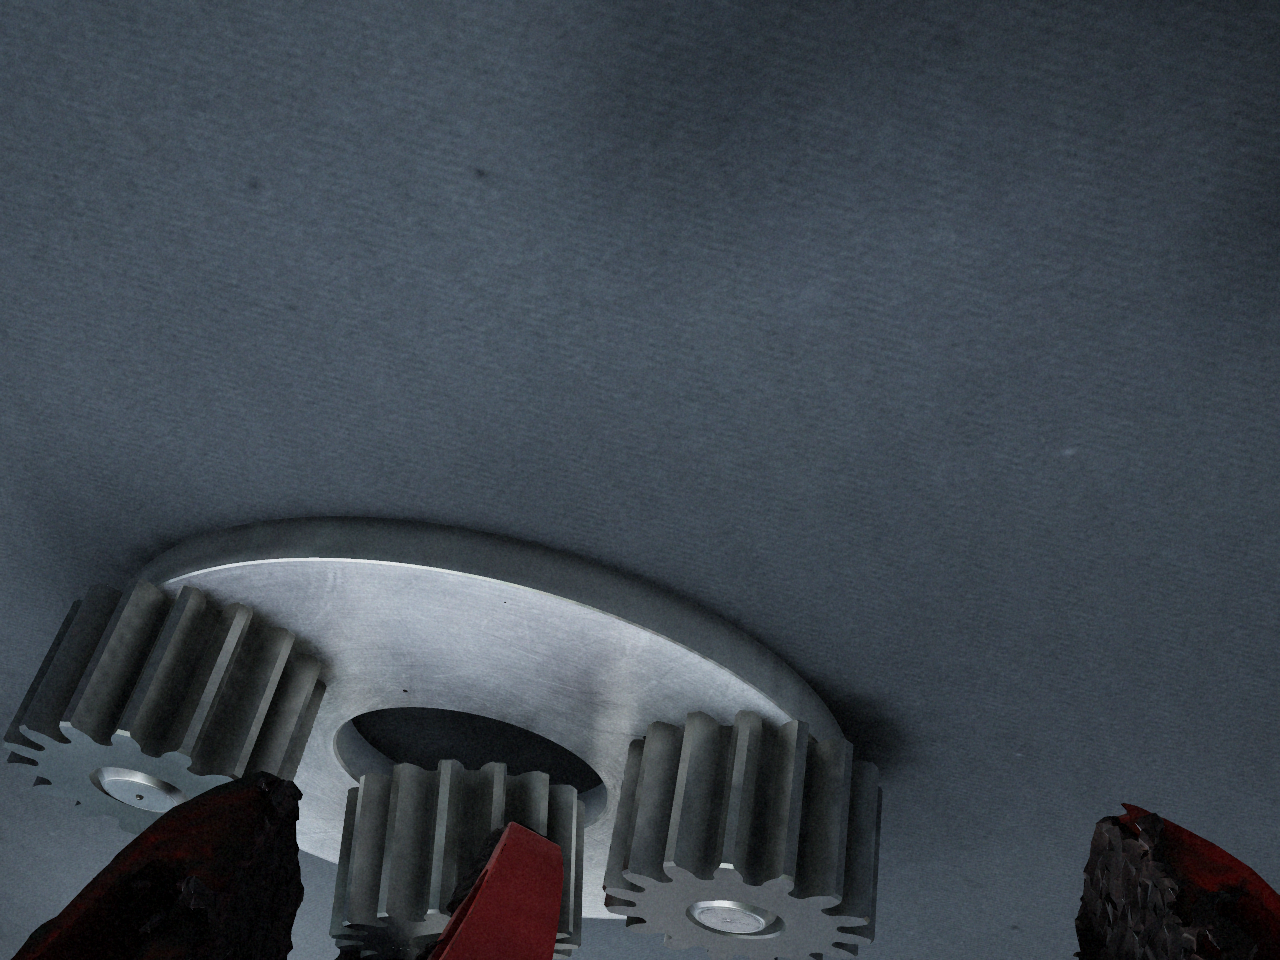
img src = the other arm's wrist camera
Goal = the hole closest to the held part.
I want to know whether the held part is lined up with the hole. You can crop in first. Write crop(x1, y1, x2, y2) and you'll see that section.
crop(210, 440, 730, 960)
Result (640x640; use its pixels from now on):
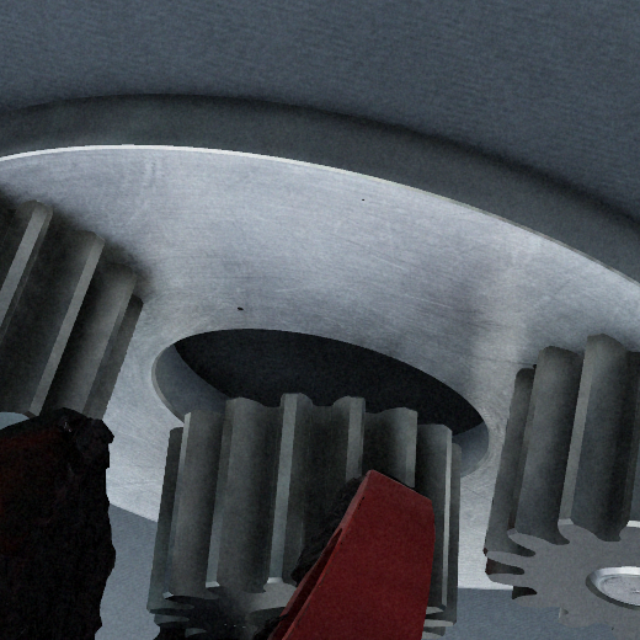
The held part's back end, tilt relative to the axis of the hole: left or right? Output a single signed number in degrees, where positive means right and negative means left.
10
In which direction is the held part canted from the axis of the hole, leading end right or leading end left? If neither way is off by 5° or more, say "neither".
Left
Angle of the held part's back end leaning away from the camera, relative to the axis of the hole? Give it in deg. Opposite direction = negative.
3
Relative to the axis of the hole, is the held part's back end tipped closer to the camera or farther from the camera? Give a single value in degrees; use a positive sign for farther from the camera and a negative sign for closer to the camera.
3
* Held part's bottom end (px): (316, 443)
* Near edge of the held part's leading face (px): (331, 392)
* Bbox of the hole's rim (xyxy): [154, 330, 488, 487]
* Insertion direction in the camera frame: [0.16, -0.78, 0.60]
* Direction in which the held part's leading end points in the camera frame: [0.00, -0.84, 0.54]
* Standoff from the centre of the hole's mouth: 5 mm
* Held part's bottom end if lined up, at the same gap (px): (313, 443)
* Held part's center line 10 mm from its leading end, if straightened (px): (299, 508)
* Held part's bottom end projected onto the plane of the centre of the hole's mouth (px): (324, 414)
